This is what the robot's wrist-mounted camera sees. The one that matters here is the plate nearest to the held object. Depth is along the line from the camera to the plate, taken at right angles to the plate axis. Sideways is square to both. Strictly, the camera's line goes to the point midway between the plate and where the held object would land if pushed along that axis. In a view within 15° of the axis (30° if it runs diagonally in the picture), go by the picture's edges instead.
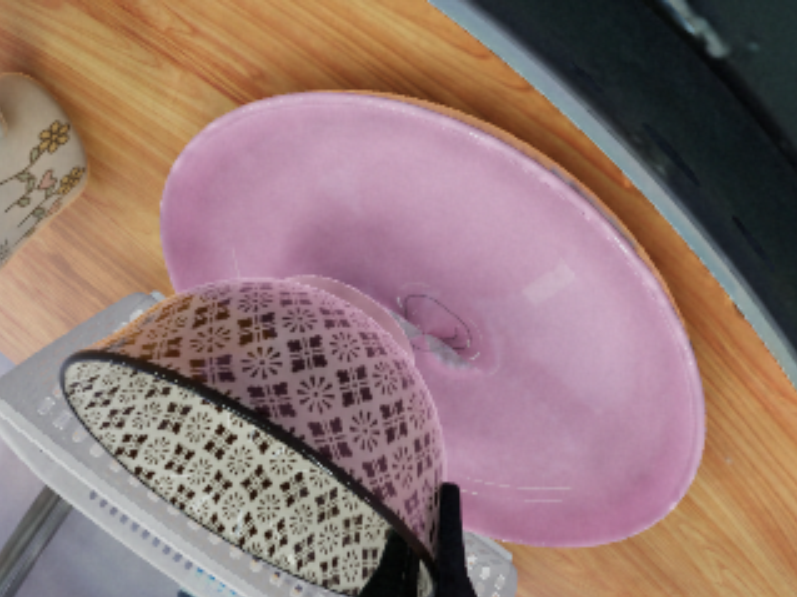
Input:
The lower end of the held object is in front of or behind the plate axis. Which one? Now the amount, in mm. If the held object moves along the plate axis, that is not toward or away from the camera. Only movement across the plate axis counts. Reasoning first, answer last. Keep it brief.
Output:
Leading end at [339, 336], plate at [394, 380]
Gap along the axis ≈ 3.8 mm
Pushed straight in, it lands at [346, 328]
Its miss has a component of 14.7 px toward the viewer
Scale that way ≈ 1.62 px/mm
Offset = 14.7 / 1.62 = 9.1 mm
Answer: 9.1 mm in front

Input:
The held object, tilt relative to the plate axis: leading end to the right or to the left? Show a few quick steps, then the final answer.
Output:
Leading end at [339, 336]
50 mm back along its center line: [256, 467]
If it were straight, that would be at [246, 462]
The difference has a component of 11.3 px to the right
At about 3.6 px/mm, that's 11.3 / 3.6 = 3.1 mm
Its rear end leans asin(3.1 / 50) = 4° that way, so its leading end points to the left
Answer: left

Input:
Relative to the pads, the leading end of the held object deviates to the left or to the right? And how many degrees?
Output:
19 degrees right

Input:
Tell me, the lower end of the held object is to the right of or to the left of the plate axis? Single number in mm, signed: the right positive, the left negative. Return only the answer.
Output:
-22.6
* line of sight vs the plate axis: 59 degrees
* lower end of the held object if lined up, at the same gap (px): [389, 389]
